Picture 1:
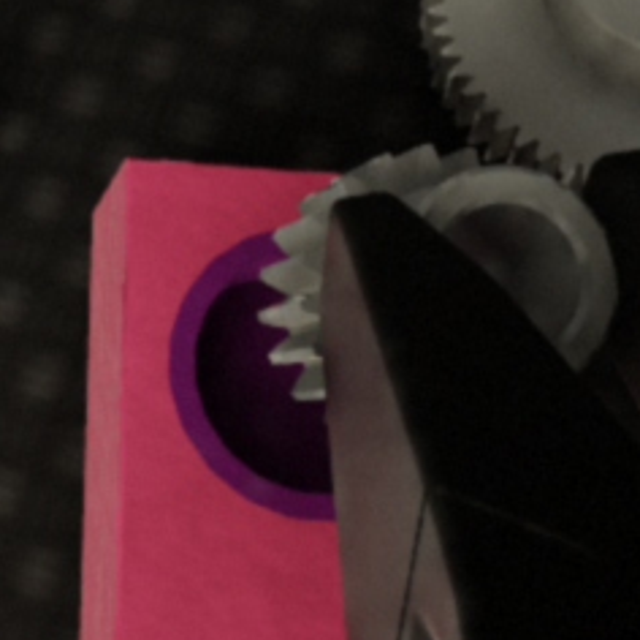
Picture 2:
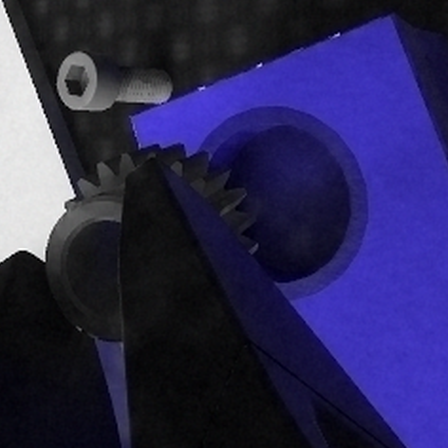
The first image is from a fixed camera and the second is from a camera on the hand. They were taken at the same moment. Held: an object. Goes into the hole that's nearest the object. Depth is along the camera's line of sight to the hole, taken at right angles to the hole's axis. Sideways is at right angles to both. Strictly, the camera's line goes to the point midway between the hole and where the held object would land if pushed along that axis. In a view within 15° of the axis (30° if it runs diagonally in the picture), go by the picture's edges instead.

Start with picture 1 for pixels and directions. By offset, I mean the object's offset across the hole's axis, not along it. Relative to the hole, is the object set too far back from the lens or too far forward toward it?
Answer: Too far forward toward the lens, 3.5 mm.

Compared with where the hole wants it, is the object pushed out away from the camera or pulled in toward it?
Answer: Pulled in

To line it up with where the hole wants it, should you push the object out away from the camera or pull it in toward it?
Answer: Push out

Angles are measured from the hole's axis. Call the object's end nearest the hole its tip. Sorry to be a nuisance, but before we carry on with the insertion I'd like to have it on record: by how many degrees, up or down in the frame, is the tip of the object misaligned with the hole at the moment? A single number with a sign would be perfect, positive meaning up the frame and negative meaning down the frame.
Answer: +7°
